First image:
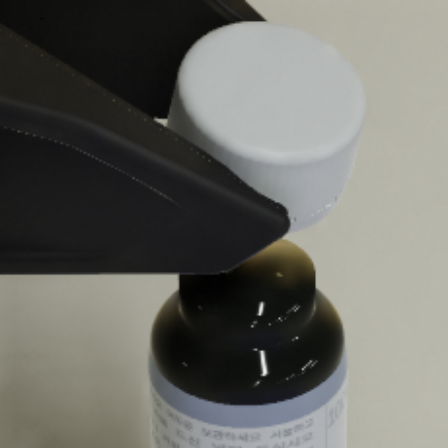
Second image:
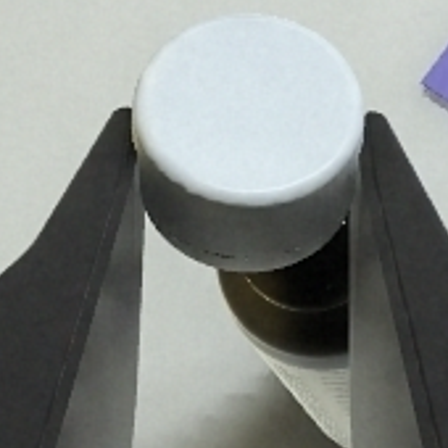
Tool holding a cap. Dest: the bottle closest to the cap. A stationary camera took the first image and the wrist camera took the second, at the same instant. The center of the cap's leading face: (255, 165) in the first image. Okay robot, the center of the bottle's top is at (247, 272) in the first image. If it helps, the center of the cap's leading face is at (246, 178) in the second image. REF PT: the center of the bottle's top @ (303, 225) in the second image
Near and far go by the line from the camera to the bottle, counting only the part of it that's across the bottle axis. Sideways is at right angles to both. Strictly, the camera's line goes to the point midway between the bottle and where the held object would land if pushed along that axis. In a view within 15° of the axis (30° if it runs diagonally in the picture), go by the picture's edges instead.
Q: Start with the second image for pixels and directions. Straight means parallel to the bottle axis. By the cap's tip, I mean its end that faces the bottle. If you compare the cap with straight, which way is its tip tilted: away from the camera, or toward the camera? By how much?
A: Toward the camera, 4.0 degrees
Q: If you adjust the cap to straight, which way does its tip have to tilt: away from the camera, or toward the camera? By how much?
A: Away from the camera, 4.0 degrees
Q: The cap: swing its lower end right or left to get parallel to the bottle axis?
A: Right
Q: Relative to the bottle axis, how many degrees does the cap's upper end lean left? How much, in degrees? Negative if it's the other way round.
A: -16.4
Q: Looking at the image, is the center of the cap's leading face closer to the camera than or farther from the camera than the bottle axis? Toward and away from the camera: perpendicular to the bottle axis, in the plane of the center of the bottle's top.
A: Farther
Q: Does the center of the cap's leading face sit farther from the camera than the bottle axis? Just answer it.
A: Yes
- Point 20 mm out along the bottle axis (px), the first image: (244, 132)
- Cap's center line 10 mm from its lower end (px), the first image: (270, 107)
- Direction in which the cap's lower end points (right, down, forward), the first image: [-0.28, 0.59, 0.76]
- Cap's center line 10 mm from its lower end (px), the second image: (247, 122)
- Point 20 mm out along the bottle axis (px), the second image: (265, 159)
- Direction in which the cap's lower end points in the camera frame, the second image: [0.02, 0.54, 0.84]
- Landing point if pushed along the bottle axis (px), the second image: (272, 220)
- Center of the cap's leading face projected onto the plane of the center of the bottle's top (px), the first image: (256, 256)
